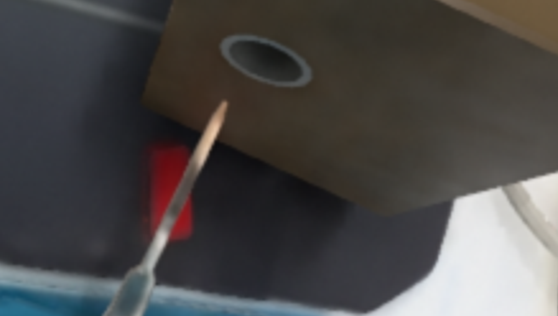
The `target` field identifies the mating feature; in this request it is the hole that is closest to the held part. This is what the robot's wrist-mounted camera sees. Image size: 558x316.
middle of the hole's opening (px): [265, 62]
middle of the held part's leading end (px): [225, 101]
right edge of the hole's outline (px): [301, 77]
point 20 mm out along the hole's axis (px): [194, 212]
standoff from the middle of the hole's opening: 4.8 mm
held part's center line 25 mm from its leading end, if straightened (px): [142, 277]
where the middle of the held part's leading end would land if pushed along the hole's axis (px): [241, 66]
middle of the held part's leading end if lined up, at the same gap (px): [248, 98]
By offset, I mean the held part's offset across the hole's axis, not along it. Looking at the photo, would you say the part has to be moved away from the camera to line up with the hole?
No
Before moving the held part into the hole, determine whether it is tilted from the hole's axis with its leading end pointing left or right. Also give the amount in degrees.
right, 0.2 degrees
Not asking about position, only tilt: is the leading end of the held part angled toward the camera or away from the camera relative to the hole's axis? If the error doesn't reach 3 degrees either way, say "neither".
toward
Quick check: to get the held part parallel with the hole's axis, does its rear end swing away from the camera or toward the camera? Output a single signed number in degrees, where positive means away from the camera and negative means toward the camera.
-4.3
